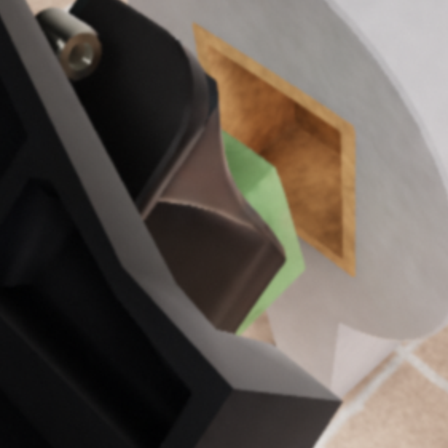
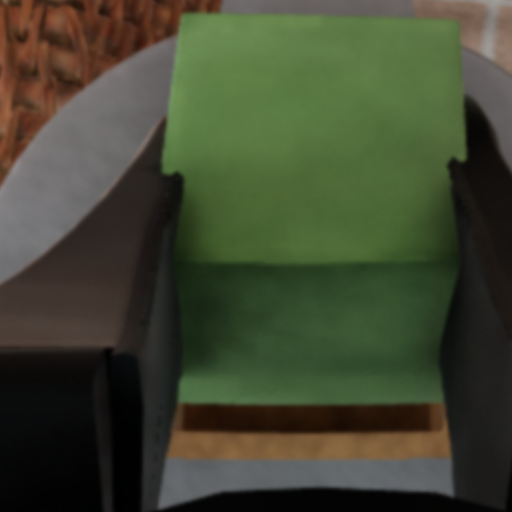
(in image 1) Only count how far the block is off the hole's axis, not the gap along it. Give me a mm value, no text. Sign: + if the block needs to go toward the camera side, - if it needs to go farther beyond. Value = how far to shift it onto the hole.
-1.4
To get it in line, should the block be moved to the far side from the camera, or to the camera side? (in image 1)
To the far side from the camera, 1.4 mm.
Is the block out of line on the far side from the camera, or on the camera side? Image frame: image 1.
On the camera side, 1.4 mm.
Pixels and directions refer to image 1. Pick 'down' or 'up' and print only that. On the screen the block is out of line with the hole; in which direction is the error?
up
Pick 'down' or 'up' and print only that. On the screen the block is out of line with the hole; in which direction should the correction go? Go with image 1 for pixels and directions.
down
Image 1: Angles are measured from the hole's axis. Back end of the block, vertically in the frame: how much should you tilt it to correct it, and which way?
6.9°, up
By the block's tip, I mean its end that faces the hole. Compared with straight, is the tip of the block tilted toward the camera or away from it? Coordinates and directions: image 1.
The tip is tilted 6.8° toward the camera.
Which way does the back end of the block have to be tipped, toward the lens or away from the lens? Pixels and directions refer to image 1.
Toward the lens
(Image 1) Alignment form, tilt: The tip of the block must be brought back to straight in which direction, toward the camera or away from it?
The tip must be brought back 6.8° away from the camera.
